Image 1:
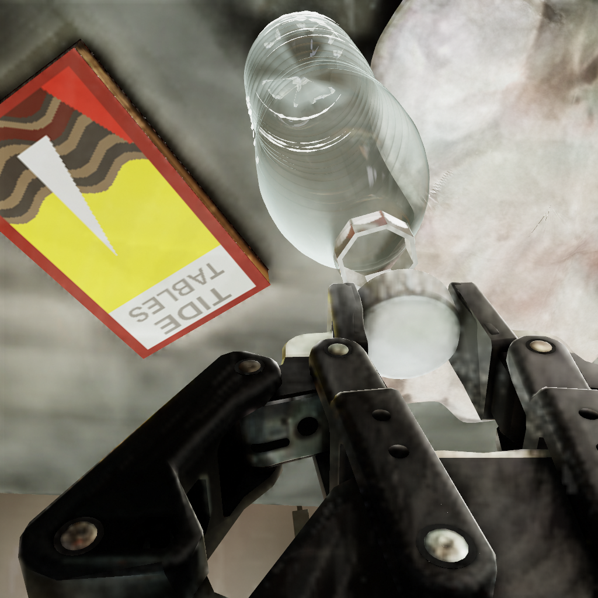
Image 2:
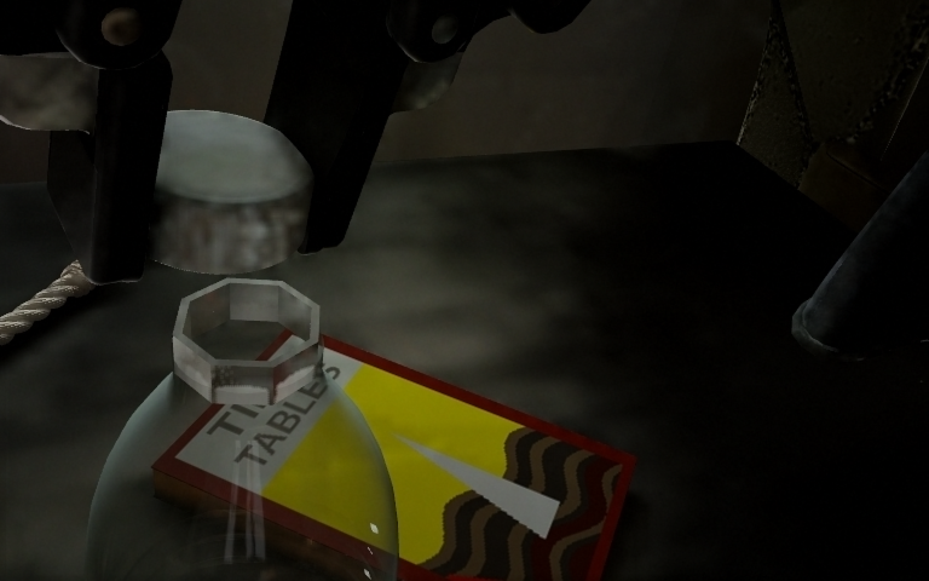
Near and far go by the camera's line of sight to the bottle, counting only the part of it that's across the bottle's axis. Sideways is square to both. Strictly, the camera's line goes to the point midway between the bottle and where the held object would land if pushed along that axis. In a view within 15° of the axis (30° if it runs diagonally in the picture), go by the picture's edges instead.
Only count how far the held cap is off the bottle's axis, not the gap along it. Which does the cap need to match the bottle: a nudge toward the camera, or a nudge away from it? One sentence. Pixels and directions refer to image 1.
It needs a nudge toward the camera.
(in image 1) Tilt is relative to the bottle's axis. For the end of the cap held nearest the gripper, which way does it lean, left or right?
left
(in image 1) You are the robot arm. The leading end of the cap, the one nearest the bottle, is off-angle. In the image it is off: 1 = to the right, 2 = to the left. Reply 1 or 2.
1
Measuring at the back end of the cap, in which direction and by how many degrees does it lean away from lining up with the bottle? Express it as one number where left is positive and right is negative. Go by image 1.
+2.9°
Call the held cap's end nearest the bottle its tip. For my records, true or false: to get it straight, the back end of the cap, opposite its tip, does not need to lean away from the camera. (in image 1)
False
